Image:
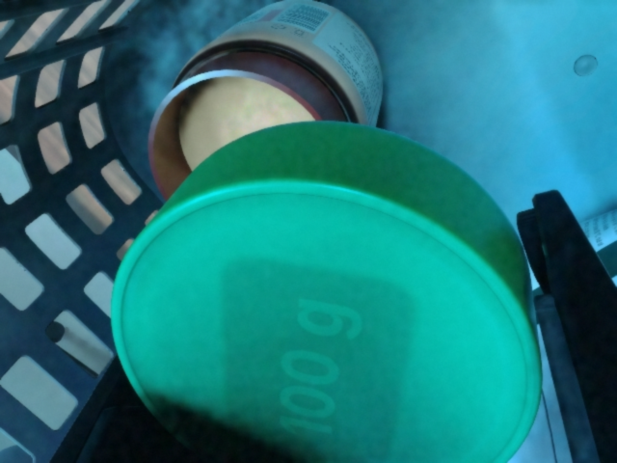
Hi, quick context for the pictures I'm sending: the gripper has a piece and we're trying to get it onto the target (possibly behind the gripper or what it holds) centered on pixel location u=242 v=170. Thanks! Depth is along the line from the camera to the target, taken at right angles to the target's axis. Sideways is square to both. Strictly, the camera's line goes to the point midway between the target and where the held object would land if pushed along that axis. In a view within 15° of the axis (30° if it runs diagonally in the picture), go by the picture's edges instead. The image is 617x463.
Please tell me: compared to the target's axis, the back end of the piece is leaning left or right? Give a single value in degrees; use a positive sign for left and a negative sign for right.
1
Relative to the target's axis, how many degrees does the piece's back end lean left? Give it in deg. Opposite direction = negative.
1
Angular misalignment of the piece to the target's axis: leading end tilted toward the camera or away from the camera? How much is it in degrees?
away, 1°
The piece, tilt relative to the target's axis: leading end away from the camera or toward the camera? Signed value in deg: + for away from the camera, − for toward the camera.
1
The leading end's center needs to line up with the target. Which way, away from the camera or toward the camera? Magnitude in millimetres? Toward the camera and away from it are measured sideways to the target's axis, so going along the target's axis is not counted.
away, 23 mm
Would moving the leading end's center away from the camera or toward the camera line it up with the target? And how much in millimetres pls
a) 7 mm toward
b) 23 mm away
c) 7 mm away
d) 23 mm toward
b
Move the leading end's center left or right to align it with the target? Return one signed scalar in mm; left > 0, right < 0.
31
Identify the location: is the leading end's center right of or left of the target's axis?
right
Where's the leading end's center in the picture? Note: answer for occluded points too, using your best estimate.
[333, 298]
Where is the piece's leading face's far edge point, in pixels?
[266, 402]
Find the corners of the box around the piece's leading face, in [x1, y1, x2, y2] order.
[161, 120, 531, 427]
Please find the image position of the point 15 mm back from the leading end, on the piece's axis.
[316, 355]
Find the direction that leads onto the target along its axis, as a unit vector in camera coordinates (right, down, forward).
[0.21, -0.53, 0.82]
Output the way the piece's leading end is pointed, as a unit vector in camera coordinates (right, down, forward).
[0.22, -0.50, 0.83]
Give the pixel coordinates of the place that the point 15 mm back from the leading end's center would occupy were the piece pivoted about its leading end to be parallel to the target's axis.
[317, 357]
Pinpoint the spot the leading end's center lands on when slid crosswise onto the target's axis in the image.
[149, 304]
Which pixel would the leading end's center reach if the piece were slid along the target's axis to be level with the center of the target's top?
[373, 155]
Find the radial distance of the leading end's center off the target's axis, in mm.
39 mm
